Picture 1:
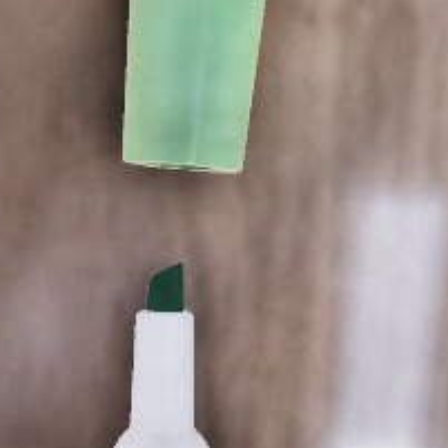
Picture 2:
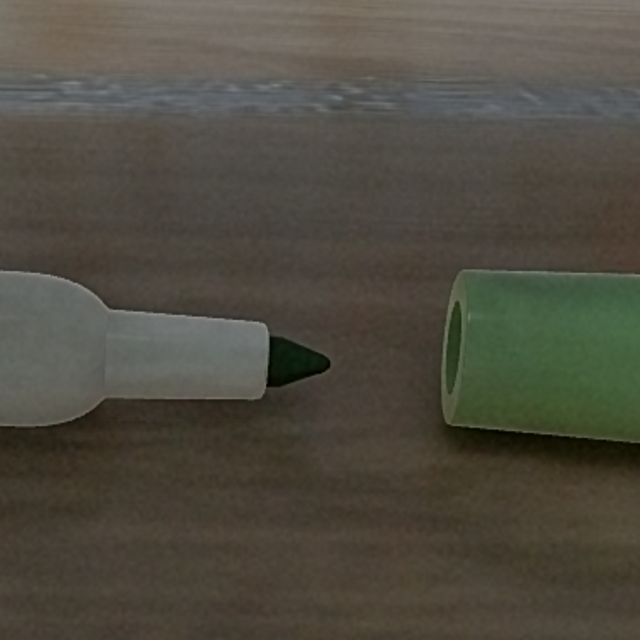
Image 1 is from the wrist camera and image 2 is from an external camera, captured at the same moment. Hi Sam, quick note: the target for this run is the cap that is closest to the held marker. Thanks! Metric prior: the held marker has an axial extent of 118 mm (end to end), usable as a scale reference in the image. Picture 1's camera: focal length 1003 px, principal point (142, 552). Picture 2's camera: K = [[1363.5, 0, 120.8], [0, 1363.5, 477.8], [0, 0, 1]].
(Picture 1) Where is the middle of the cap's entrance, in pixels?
(182, 166)

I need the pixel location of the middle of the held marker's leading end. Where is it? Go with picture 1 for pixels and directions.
(172, 262)

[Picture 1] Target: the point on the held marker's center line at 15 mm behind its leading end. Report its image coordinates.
(169, 372)

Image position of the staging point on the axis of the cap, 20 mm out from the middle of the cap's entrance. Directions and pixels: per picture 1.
(167, 322)

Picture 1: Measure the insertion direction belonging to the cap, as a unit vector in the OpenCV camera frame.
[0.09, -0.95, -0.31]

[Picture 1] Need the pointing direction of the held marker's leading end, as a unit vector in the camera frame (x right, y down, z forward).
[0.02, -0.95, -0.30]

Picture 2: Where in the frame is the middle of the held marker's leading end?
(329, 364)

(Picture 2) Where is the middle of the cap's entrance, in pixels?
(453, 347)

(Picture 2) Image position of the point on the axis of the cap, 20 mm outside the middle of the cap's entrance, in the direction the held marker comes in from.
(255, 336)

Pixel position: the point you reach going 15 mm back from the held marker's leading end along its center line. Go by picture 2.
(184, 357)

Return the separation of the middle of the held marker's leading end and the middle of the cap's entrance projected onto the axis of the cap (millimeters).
12.2

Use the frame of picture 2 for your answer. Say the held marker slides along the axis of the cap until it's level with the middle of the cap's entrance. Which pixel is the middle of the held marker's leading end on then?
(449, 371)

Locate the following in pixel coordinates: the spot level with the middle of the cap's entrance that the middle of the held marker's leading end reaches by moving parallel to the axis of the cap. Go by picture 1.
(180, 167)

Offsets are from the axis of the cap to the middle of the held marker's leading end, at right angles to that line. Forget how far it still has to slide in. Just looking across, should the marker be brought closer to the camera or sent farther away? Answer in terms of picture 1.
closer

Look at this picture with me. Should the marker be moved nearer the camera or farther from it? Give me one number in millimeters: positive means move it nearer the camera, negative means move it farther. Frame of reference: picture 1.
+2.7 mm

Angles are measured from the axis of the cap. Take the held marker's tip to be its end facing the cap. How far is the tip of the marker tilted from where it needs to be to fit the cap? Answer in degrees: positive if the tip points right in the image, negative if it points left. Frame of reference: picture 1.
-4°

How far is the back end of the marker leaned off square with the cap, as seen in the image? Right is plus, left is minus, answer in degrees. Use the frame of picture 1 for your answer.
4°

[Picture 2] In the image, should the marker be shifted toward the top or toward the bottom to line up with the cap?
Toward the top

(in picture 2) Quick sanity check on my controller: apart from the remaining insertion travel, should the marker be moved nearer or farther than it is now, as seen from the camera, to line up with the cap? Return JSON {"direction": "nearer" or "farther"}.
{"direction": "nearer"}

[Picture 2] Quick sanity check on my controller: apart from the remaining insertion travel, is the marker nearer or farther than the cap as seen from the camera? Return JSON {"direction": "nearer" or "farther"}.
{"direction": "farther"}
